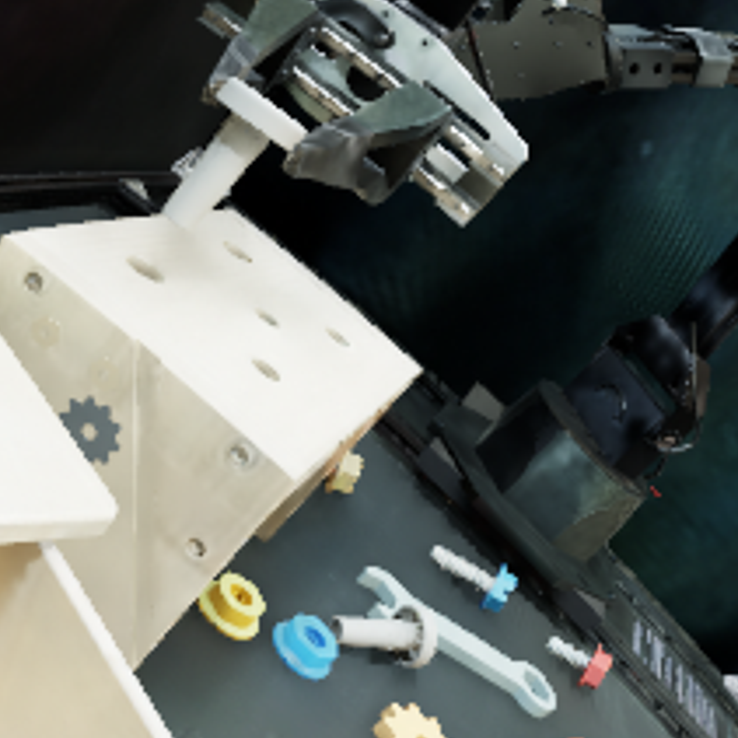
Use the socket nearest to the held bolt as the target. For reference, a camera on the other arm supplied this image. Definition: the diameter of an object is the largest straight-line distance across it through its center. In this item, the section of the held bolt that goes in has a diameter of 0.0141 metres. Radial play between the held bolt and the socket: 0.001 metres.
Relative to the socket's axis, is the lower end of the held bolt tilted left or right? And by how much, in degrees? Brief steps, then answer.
Lower end at (176, 221)
50 mm back along its center line: (260, 115)
If it were straight, that would be at (254, 113)
The difference has a component of 6.3 px right
At about 2.86 px/mm, that's 6.3 / 2.86 = 2.2 mm
Its upper end leans asin(2.2 / 50) = 3° that way, so its lower end points left
Answer: left, 3°
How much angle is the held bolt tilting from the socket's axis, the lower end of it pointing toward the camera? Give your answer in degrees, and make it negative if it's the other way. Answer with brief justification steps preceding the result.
If it were straight, the held bolt would be seen about 74° from end-on
It's seen about 81° from end-on
Its upper end leans 81 - 74 = 7° away from the camera, so its lower end points toward the camera
Answer: +7
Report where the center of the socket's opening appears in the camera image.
(145, 268)
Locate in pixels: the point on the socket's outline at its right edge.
(163, 280)
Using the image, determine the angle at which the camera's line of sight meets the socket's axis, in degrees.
70°
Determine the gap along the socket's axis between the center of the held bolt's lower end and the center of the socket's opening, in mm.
21.3 mm
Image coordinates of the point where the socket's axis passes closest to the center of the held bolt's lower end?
(176, 224)
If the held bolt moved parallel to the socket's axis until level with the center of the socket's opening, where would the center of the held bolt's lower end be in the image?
(145, 265)
